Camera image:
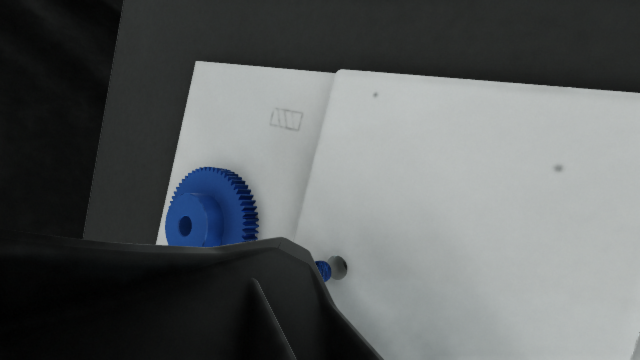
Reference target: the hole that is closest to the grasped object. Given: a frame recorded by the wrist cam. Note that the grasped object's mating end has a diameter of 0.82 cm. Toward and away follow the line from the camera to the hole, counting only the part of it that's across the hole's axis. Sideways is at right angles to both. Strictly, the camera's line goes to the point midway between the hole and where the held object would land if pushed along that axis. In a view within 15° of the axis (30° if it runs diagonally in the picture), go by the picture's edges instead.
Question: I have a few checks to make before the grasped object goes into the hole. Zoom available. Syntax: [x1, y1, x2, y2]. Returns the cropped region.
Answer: [280, 230, 380, 330]
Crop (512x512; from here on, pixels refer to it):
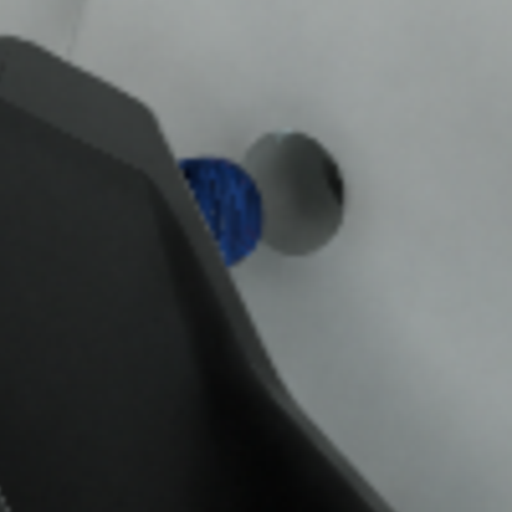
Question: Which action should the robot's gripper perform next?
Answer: Tilt the grasped object's rear end 2° toward the bottom of the picture and 5° away from the viewer, pivoting on its leading end. Move the grasped object 3.6 mm toward the viewer. Then slide it straight in.
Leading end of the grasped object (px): [214, 212]
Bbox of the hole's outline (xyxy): [237, 131, 342, 254]
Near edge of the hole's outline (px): [339, 176]
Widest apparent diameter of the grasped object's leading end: 114 px
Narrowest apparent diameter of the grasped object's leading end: 97 px
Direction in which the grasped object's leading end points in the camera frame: [0.47, 0.14, 0.87]
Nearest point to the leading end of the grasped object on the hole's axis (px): [255, 204]
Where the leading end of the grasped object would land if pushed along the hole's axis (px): [248, 201]
